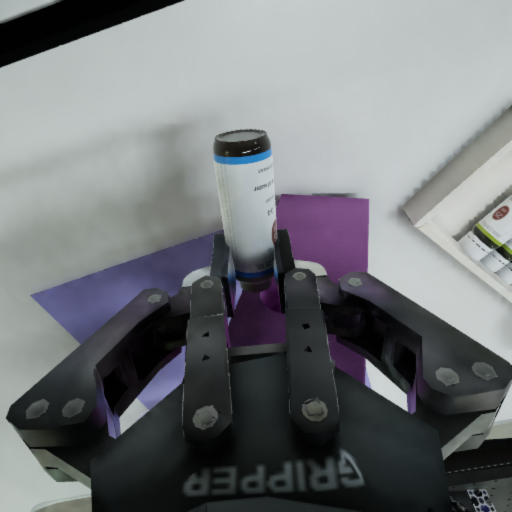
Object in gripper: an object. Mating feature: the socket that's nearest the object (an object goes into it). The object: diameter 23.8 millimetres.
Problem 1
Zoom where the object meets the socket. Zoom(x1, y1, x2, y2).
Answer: zoom(90, 100, 370, 380)
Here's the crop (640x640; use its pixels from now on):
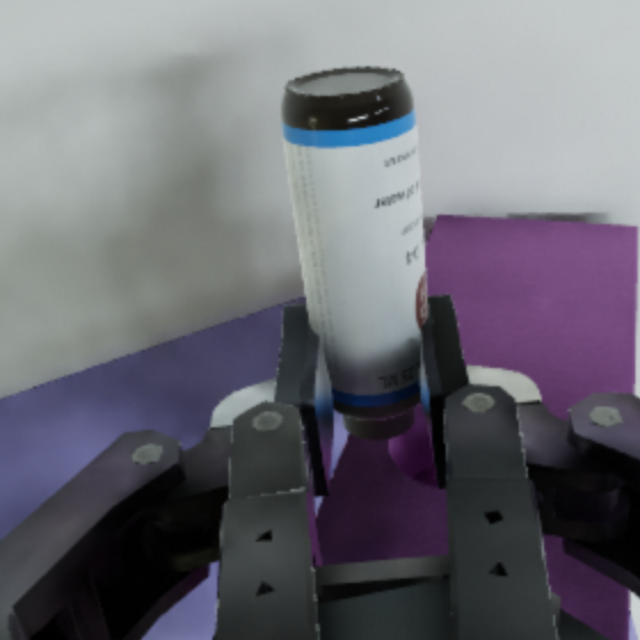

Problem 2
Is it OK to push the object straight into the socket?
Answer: No. Tilt the object's back end 6.5 degrees to the near side, pivoting on its leading end. Move the object 16 mm right. Then slide it straight in.

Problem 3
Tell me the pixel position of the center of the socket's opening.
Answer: (452, 441)

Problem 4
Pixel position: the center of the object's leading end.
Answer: (379, 417)

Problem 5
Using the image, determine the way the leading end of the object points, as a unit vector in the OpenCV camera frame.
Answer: [0.08, 0.85, 0.52]

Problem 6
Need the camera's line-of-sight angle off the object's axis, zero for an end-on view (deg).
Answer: 54.7

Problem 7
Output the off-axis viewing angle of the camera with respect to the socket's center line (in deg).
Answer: 46.3

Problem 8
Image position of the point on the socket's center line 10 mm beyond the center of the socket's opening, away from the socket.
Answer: (451, 407)

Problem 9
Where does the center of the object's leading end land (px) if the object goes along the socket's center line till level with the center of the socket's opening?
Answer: (382, 447)

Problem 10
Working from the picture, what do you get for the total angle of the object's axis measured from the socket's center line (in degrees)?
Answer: 6.5
